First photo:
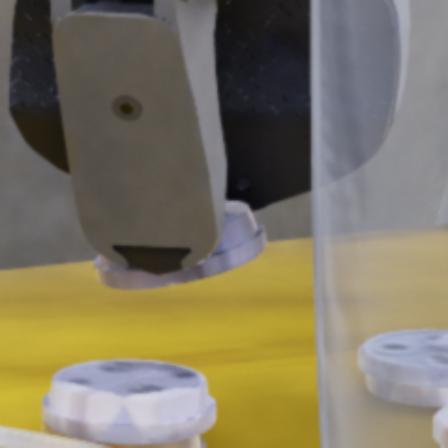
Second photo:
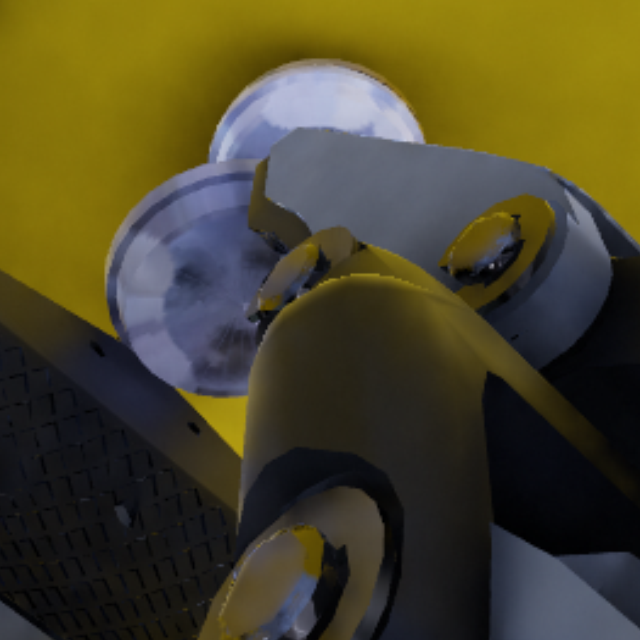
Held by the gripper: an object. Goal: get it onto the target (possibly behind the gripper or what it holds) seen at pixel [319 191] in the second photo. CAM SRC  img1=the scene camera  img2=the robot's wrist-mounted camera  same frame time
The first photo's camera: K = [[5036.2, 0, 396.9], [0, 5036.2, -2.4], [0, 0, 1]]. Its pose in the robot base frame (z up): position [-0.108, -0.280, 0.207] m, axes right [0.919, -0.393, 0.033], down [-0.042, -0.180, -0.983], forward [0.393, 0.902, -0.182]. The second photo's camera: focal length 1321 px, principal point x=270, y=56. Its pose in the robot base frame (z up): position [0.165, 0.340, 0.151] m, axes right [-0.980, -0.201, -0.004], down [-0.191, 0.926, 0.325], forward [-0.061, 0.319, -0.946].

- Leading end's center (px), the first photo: x=183, y=264
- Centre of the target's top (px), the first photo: x=129, y=378
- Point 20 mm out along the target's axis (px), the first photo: x=132, y=247
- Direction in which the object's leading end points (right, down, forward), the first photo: [0.20, 0.96, 0.18]
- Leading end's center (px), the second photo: x=231, y=266
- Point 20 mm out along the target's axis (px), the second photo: x=325, y=276
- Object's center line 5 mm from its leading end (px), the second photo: x=239, y=295
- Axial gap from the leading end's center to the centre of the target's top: 16.2 mm
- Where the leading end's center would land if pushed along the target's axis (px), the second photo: x=236, y=198
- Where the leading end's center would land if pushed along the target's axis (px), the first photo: x=180, y=369

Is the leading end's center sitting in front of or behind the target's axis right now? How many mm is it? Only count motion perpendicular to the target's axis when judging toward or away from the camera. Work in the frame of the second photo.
Behind, 0.8 mm

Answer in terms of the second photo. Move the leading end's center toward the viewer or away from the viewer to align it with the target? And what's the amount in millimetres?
Toward, 0.8 mm

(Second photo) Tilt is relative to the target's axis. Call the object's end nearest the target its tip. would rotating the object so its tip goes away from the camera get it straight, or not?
yes

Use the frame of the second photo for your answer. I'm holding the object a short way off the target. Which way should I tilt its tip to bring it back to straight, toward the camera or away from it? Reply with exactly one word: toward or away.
away

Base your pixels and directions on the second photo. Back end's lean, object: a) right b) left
a

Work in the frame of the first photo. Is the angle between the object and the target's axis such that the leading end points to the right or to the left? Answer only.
Right

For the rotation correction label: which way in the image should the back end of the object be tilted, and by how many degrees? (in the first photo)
Right, 13°
